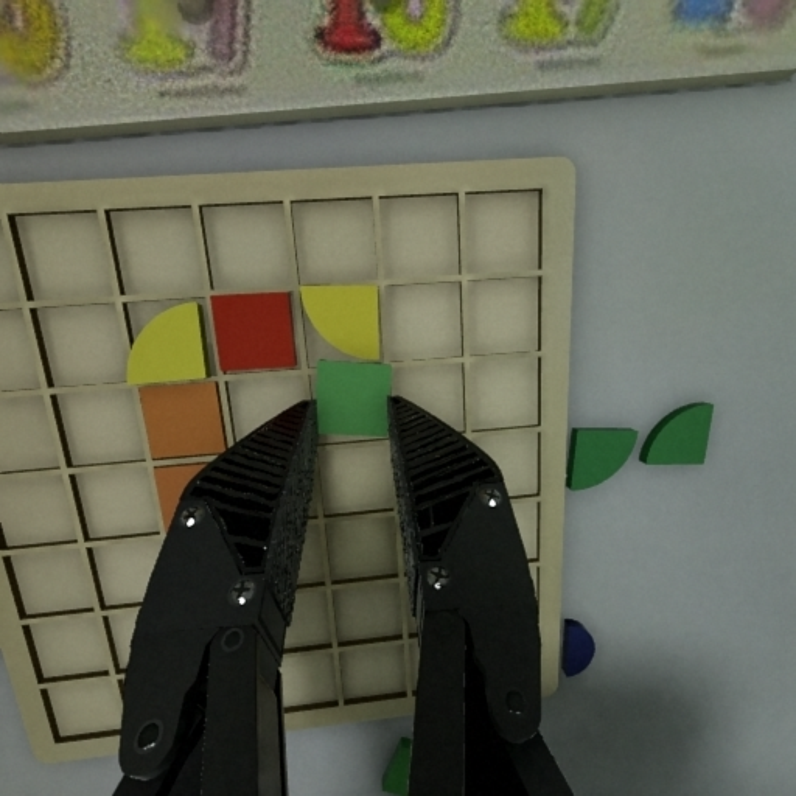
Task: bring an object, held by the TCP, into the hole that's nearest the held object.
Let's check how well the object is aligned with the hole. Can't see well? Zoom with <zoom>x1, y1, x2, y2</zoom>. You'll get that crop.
<zoom>240, 260, 440, 460</zoom>
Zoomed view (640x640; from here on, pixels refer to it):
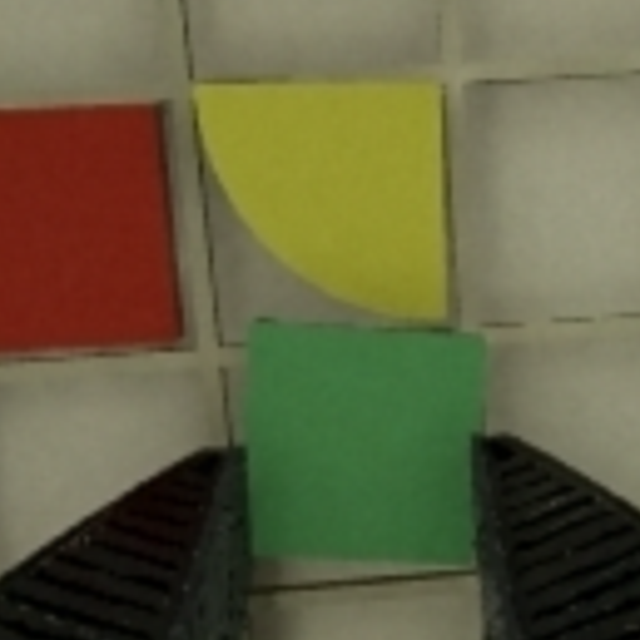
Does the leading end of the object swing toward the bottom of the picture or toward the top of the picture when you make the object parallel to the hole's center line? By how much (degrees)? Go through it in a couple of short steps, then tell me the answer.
Leading end at (364, 439)
10 mm back along its center line: (360, 454)
If it were straight, that would be at (361, 456)
The difference has a component of 2.2 px toward the top of the picture
At about 9.06 px/mm, that's 2.2 / 9.06 = 0.2 mm
Its back end leans asin(0.2 / 10) = 1° that way, so its leading end points toward the bottom of the picture
So: 1° up
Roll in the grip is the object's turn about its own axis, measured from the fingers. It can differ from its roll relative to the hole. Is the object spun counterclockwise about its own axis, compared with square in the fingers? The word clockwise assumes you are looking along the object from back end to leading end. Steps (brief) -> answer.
Across its leading end, its midline runs from (249, 433) to (478, 446)
Square in the fingers, that would run from (250, 445) to (478, 434)
So it's rolled about 6° clockwise
So: no
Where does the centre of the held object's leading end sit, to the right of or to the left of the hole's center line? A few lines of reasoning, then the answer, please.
Leading end at (364, 439), hole at (352, 473)
Gap along the axis ≈ 2.0 mm
Pushed straight in, it lands at (365, 436)
Its miss has a component of 14.0 px right
Scale that way ≈ 8.53 px/mm
Offset = 14.0 / 8.53 = 1.6 mm
So: right
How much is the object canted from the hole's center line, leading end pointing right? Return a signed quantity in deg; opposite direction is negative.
+1
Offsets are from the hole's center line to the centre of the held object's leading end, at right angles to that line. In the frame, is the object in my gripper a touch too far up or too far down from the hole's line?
up
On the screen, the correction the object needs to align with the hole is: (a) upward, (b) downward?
(b) downward
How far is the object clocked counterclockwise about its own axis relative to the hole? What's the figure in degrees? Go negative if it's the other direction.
-8
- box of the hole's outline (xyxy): [218, 346, 479, 596]
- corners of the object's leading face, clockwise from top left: (254, 318), (485, 333), (470, 556), (245, 544)
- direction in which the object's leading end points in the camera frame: [-0.06, -0.16, 0.99]
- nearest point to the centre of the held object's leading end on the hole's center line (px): (351, 476)
